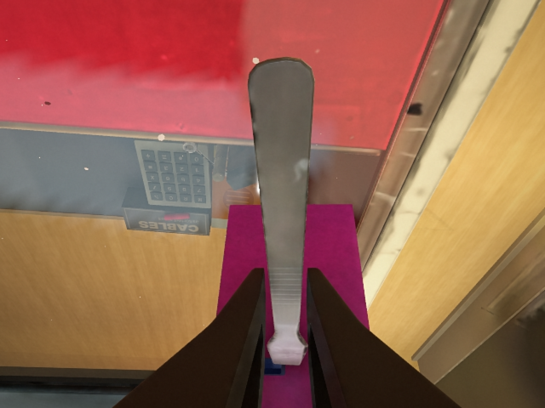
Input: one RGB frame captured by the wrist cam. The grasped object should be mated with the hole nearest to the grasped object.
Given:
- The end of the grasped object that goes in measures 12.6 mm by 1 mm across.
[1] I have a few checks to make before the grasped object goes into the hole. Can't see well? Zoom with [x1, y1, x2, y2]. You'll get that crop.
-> [200, 208, 400, 408]
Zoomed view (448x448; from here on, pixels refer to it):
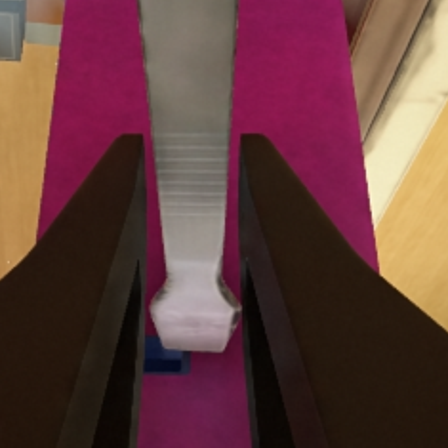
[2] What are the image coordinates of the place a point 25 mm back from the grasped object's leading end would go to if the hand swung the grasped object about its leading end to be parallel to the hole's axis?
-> (192, 286)
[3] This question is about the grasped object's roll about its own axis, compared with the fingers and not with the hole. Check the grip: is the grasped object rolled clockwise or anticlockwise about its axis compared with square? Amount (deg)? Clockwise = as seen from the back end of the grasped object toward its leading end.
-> clockwise, 1 degree
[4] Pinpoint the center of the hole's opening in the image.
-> (130, 354)
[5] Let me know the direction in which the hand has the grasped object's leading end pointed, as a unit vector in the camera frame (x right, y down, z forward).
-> [0.04, 0.67, 0.74]
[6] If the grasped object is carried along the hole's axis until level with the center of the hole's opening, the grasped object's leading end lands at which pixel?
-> (194, 355)
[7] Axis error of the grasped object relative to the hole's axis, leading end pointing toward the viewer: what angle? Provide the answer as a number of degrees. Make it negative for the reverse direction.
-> 1
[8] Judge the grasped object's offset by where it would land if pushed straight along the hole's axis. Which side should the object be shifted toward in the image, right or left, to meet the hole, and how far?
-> Left, 11 mm
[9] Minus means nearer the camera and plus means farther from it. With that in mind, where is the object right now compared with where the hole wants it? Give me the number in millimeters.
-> -1 mm
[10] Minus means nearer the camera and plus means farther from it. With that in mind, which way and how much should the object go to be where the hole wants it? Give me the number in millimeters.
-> +1 mm
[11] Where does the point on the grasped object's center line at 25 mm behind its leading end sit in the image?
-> (192, 284)
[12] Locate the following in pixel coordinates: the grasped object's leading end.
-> (194, 349)
